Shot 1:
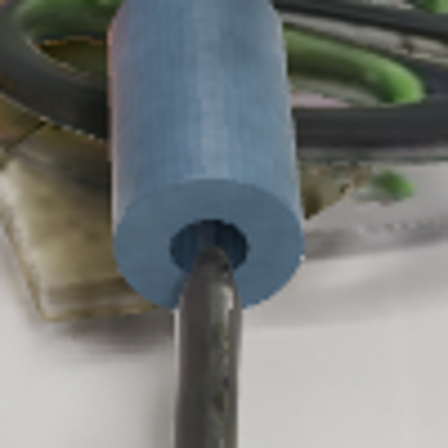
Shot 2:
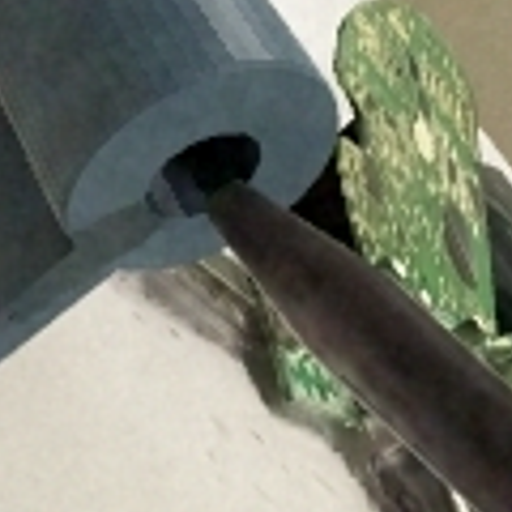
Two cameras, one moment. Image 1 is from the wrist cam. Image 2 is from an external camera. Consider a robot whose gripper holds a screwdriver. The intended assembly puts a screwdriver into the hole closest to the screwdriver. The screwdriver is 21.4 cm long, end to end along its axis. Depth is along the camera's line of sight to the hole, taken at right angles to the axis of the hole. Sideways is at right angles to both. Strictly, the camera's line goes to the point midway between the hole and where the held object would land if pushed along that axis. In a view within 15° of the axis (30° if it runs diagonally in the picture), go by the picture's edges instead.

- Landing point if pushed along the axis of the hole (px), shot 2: [211, 173]
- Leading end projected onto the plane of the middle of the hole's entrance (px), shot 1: [211, 245]

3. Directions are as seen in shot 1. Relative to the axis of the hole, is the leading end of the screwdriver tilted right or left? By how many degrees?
2.9° right

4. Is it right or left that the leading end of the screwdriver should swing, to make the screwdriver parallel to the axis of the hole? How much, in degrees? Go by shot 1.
2.9° left
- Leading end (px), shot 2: [226, 199]
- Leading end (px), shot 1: [212, 259]
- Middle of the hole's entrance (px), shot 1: [209, 248]
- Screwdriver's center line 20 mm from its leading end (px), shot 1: [207, 352]

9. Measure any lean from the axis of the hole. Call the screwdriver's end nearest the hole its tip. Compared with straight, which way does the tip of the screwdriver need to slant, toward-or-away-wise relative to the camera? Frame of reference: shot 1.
Toward the camera

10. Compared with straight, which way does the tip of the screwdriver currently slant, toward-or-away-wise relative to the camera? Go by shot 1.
Away from the camera

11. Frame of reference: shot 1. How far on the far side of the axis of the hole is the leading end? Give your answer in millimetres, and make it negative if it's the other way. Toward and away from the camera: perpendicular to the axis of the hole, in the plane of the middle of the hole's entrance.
-0.4
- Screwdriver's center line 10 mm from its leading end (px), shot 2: [319, 292]
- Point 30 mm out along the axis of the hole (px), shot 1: [221, 445]
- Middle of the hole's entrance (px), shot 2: [204, 177]
